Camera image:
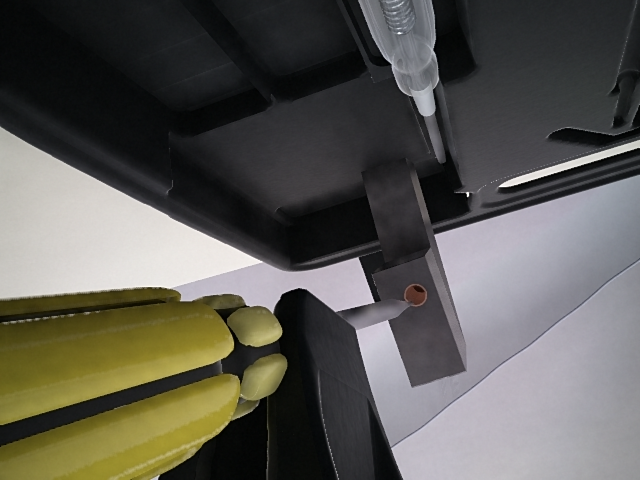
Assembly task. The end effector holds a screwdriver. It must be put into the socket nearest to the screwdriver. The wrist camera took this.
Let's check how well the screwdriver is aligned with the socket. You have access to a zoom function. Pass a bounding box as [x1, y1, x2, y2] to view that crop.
[370, 260, 470, 360]
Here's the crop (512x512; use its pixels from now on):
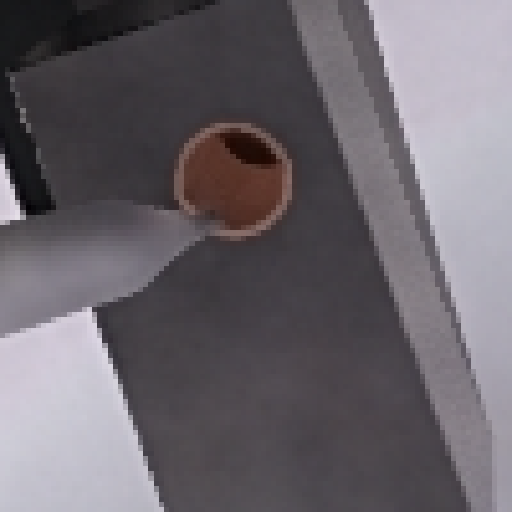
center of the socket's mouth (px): (233, 180)
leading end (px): (178, 229)
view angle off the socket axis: 9.0 degrees
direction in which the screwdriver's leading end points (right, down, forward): [0.39, 0.01, 0.92]
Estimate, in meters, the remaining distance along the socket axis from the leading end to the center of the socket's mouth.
Can't tell exactly when looking along the axis: roughly 0.000 to 0.017 m. A look from the side would settle it.
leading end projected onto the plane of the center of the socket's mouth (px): (187, 212)
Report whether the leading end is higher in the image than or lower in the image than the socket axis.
lower
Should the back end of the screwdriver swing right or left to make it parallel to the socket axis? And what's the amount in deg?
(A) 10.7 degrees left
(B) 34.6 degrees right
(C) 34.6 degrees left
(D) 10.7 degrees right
D
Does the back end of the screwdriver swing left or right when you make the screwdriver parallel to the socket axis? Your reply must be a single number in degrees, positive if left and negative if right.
-10.7
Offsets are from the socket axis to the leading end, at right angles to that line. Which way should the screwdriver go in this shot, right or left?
It should go right.
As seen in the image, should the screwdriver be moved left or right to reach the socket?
Right
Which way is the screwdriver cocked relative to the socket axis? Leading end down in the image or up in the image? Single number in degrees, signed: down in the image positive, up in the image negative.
+3.9
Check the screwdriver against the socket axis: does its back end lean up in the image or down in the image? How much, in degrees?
3.9 degrees up
